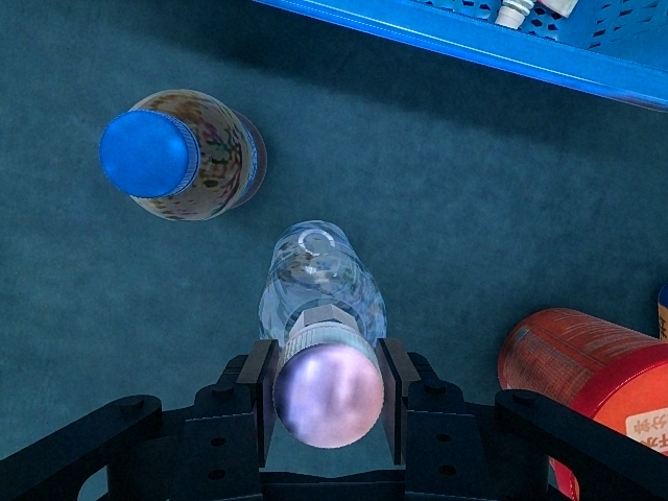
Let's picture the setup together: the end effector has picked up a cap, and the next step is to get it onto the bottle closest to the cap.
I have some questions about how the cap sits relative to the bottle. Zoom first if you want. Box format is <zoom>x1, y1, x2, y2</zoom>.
<zoom>230, 290, 390, 450</zoom>
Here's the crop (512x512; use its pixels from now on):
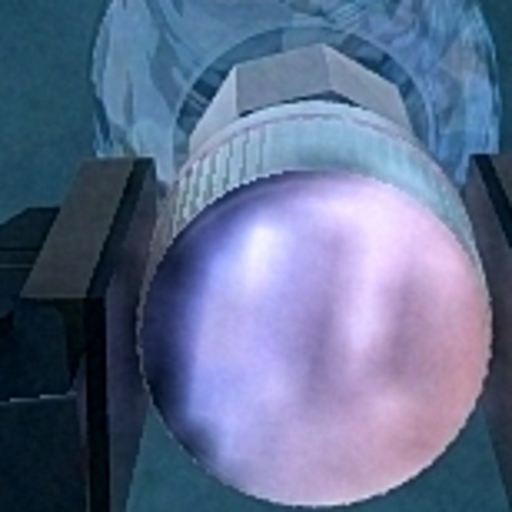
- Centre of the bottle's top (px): [311, 210]
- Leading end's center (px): [313, 258]
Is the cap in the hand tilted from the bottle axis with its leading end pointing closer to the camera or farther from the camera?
Farther
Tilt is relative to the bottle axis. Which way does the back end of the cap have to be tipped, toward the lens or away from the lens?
Away from the lens
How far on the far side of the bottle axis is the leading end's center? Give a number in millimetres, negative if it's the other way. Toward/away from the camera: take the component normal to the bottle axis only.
0.8
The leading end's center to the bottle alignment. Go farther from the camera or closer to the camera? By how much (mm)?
0.8 mm closer
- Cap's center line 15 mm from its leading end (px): [314, 318]
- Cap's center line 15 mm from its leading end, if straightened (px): [323, 331]
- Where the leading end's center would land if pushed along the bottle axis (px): [308, 218]
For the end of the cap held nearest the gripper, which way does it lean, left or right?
left
